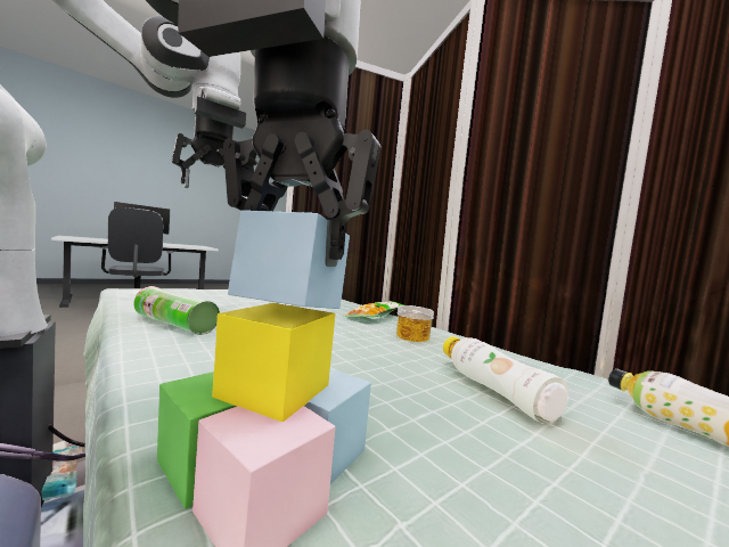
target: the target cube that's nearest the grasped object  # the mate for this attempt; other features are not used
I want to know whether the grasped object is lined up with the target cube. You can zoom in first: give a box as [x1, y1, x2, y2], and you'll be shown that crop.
[160, 180, 390, 410]
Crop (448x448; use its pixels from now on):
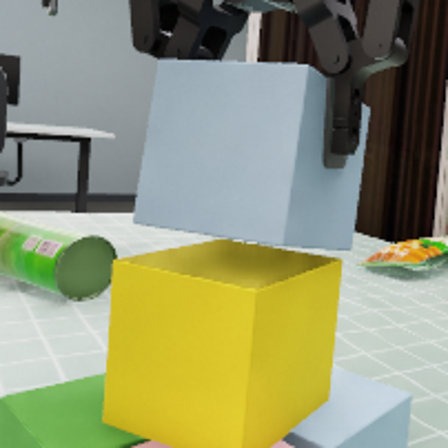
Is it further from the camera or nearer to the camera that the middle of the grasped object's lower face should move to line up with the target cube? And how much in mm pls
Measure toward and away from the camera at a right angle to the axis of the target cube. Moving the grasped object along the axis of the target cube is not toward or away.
Hard to tell from this view: somewhere between 1 mm nearer and 18 mm further. A closer look or another angle would help.
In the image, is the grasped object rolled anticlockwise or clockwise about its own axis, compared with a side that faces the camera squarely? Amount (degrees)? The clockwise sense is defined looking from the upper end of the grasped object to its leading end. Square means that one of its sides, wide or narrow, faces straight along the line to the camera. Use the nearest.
31° clockwise
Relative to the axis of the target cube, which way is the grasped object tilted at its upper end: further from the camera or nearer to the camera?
further
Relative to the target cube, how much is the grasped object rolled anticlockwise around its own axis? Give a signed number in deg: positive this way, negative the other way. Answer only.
3
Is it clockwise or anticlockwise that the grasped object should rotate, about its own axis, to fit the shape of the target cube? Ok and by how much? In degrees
3° clockwise
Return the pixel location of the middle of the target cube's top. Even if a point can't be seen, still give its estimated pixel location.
[237, 258]
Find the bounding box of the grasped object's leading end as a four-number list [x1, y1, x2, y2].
[128, 226, 353, 251]
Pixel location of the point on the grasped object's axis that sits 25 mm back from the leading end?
[258, 183]
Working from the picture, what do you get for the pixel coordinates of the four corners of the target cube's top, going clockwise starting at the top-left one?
[111, 257], [222, 236], [344, 258], [258, 289]
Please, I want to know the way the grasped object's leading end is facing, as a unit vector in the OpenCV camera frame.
[-0.12, 0.99, -0.10]
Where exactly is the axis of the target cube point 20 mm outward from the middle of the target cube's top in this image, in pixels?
[240, 213]
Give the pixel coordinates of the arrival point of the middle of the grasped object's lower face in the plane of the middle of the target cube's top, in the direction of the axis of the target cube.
[248, 259]
